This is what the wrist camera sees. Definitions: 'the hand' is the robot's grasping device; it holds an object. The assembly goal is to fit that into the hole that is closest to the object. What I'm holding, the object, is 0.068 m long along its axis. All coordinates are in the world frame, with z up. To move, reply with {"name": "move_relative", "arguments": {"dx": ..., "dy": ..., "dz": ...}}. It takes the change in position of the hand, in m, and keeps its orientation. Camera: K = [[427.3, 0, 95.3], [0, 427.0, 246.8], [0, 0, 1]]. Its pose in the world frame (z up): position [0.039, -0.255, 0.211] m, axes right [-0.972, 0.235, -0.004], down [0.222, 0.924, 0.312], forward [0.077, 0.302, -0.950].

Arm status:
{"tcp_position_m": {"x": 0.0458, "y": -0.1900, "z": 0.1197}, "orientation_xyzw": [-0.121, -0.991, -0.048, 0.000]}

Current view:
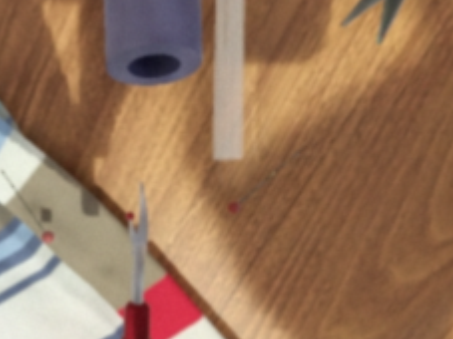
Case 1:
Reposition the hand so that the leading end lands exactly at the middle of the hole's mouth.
{"name": "move_relative", "arguments": {"dx": -0.0082, "dy": -0.0224, "dz": -0.0098}}
